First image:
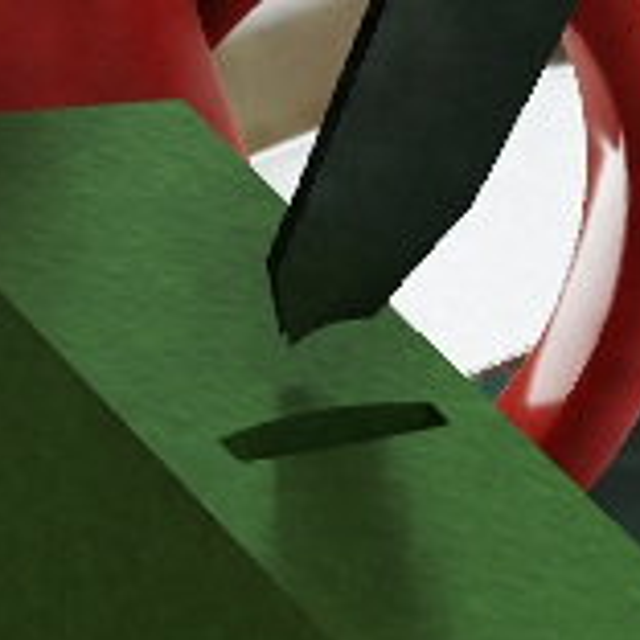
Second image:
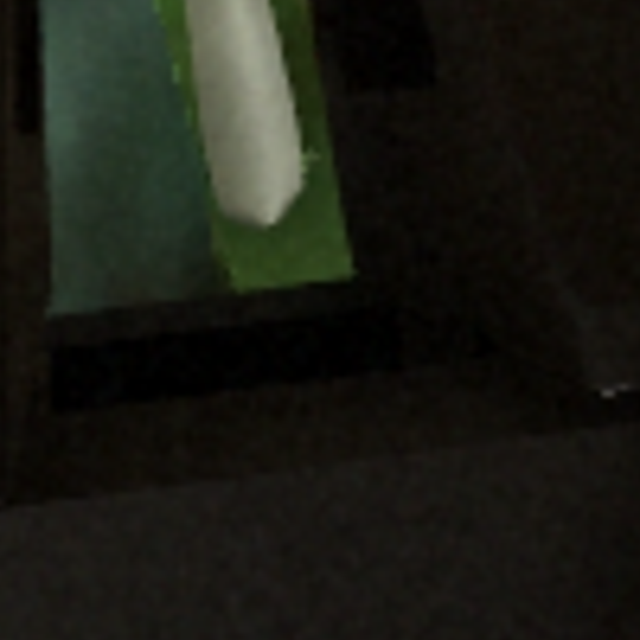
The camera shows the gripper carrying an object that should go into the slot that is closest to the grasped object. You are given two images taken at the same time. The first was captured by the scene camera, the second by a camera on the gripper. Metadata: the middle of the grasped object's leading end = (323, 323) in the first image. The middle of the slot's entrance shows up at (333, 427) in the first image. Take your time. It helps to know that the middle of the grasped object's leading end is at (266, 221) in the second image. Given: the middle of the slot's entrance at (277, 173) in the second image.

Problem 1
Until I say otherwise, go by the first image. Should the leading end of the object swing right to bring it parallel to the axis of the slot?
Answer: Yes
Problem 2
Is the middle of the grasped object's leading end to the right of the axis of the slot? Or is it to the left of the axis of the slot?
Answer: Left
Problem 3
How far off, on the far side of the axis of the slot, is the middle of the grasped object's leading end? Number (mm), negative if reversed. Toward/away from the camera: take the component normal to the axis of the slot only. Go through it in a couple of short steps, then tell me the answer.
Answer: Leading end at (323, 323), slot at (333, 427)
Gap along the axis ≈ 1.8 mm
Pushed straight in, it lands at (314, 348)
Its miss has a component of 66.6 px to the far side
Scale that way ≈ 9.11 px/mm
Offset = 66.6 / 9.11 = 7.3 mm
=> 7.3
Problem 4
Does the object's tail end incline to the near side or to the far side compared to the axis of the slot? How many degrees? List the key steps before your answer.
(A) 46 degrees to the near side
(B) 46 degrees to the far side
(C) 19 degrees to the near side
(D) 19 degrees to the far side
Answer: If it were straight, the object would be seen about 60° from end-on
It's seen about 41° from end-on
Its tail end leans 60 - 41 = 19° to the near side, so its leading end points to the far side
=> C
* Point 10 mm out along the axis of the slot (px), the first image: (388, 280)
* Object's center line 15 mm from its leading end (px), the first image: (405, 156)
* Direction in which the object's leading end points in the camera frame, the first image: [-0.41, 0.43, 0.81]
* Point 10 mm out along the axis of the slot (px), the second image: (266, 165)
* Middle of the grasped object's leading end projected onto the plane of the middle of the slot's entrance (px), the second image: (268, 221)
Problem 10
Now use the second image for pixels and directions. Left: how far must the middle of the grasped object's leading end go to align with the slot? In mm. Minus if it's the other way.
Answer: -1.9
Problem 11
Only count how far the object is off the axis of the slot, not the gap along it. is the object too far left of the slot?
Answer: yes
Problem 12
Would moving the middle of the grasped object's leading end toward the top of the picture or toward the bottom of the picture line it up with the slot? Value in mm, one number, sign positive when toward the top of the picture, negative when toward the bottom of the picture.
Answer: 7.5
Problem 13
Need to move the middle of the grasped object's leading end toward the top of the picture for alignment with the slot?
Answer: Yes
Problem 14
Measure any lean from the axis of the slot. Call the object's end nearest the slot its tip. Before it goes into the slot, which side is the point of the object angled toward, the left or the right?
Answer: It's angled toward the left.
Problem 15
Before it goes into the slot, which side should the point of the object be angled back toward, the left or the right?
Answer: It should be angled back toward the right.
